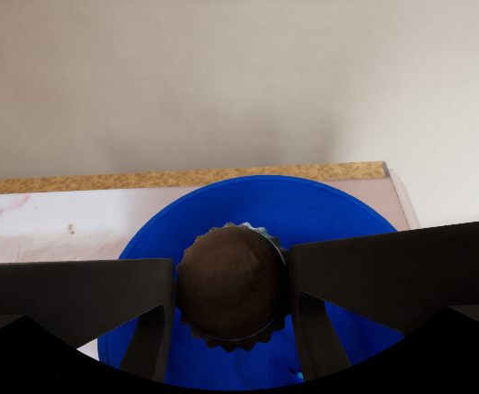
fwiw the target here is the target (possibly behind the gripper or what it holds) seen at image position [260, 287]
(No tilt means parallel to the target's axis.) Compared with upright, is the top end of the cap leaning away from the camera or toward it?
toward
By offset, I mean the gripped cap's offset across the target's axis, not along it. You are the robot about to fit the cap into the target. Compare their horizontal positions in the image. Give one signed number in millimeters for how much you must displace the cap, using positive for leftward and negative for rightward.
-7.0 mm
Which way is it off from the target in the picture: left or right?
Left
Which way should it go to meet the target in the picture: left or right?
Right
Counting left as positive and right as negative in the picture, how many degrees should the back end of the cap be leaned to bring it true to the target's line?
-8°
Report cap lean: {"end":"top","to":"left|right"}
{"end":"top","to":"left"}
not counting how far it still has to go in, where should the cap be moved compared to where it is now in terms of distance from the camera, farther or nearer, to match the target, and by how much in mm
farther, 3.9 mm
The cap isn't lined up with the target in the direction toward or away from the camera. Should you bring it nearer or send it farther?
Farther
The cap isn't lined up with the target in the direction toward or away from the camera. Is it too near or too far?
Too near
